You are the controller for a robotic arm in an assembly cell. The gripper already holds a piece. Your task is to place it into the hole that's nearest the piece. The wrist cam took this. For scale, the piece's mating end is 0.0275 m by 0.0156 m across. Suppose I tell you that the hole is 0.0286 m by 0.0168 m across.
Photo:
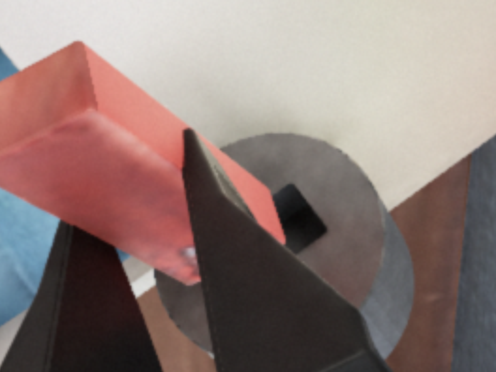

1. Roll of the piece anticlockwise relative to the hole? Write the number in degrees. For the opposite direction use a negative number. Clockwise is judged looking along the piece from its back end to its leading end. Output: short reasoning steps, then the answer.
Across its leading end, its midline runs from (180, 259) to (279, 215)
Matched to the hole, that would run from (186, 273) to (272, 201)
So it's rolled about 17° clockwise
Answer: -17

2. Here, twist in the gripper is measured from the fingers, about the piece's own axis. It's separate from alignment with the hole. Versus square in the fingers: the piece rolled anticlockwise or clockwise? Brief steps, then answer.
Across its leading end, its midline runs from (180, 259) to (279, 215)
Square in the fingers, that would run from (181, 263) to (277, 211)
So it's rolled about 5° clockwise
Answer: clockwise

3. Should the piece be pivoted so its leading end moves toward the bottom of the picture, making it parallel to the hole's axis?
yes

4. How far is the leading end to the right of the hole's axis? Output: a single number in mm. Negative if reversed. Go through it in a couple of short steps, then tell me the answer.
Leading end at (228, 237), hole at (262, 239)
Gap along the axis ≈ 6.2 mm
Pushed straight in, it lands at (237, 247)
Its miss has a component of 25.9 px to the left
Scale that way ≈ 3.92 px/mm
Offset = 25.9 / 3.92 = 6.6 mm
Answer: -6.6

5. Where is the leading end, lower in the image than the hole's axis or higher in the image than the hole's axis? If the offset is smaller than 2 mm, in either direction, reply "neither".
neither
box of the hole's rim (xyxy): [199, 181, 329, 300]
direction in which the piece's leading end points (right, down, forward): [0.51, 0.43, 0.75]
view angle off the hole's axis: 29 deg
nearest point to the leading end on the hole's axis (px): (254, 230)
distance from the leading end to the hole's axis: 6.6 mm
